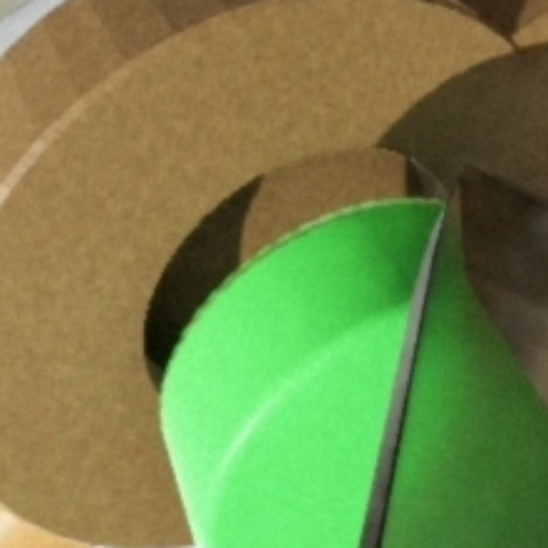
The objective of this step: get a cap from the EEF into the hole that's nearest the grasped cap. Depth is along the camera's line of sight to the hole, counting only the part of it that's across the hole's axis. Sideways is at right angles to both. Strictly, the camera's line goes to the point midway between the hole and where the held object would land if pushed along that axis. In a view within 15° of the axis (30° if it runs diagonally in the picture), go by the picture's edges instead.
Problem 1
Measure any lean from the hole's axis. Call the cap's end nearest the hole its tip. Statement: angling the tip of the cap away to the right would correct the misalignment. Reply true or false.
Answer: false

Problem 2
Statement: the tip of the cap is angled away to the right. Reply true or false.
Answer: true

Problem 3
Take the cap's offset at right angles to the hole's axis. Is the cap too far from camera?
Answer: No

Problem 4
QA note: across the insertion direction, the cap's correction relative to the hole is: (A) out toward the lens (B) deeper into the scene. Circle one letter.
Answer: B
